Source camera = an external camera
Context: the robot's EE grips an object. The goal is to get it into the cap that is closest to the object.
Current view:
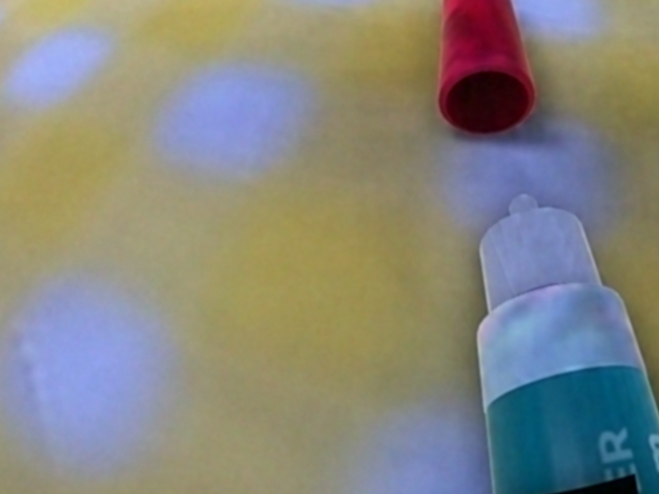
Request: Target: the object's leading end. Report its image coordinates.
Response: (521, 198)
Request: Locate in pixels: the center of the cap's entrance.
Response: (487, 102)
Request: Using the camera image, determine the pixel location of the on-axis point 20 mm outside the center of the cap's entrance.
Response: (497, 201)
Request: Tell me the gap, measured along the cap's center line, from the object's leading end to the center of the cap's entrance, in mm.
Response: 22.9
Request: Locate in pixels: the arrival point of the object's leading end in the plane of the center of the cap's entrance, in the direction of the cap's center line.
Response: (504, 80)
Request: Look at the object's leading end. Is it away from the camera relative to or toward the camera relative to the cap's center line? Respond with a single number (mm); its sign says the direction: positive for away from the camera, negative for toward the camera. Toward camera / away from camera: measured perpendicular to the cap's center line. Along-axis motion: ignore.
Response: -4.3
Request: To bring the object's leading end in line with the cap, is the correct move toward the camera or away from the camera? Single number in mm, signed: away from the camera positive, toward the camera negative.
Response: 4.3
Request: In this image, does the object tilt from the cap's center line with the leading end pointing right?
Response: No
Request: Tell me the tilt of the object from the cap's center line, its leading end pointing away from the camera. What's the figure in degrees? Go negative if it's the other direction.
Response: 7
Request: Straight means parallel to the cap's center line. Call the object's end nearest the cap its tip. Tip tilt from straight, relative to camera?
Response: 7° away from the camera.
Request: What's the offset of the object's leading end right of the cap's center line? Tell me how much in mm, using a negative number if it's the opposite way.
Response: 3.2
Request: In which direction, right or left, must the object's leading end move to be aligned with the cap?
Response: Left
